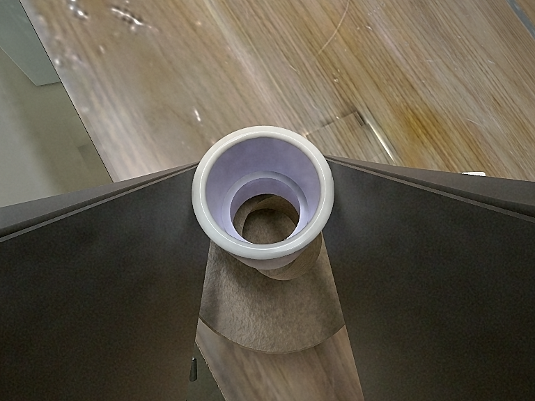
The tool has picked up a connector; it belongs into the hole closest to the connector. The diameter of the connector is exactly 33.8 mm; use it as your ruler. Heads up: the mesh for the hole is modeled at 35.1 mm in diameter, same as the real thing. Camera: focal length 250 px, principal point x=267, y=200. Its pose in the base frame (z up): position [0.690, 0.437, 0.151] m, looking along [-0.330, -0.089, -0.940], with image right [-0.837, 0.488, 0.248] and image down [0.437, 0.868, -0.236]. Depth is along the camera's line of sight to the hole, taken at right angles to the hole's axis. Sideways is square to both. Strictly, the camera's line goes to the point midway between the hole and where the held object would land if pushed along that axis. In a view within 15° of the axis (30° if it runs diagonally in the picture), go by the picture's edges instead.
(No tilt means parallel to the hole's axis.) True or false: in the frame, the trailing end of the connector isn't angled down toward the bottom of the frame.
True

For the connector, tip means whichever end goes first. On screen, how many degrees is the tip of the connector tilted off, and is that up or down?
10°, down

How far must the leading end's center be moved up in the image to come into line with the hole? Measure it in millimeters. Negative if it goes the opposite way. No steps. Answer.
-6

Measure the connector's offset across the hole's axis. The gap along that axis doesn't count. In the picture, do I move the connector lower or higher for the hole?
Move it lower in the picture.

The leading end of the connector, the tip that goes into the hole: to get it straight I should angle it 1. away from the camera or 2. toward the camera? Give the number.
2

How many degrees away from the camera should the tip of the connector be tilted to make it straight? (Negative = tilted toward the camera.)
-12°

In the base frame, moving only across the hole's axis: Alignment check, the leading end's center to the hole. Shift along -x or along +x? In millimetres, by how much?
6 mm -x

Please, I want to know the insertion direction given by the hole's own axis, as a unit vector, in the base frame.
[0.00, 0.00, -1.00]

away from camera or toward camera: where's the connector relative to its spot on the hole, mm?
toward camera, 6 mm

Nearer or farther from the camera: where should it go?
farther

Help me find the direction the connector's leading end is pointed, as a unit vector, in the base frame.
[-0.19, 0.20, -0.96]

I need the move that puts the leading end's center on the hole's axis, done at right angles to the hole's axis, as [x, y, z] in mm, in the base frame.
[-5.6, 7.1, 0.0]

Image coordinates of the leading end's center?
x=266, y=226

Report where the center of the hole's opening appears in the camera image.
x=283, y=236

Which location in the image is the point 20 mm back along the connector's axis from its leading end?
x=265, y=212

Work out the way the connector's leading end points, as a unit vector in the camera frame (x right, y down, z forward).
[0.02, 0.31, 0.95]

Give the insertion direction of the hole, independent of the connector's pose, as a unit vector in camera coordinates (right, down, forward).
[-0.25, 0.24, 0.94]

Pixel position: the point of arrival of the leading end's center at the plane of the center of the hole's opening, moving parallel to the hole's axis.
x=264, y=227

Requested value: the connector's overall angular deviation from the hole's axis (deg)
16
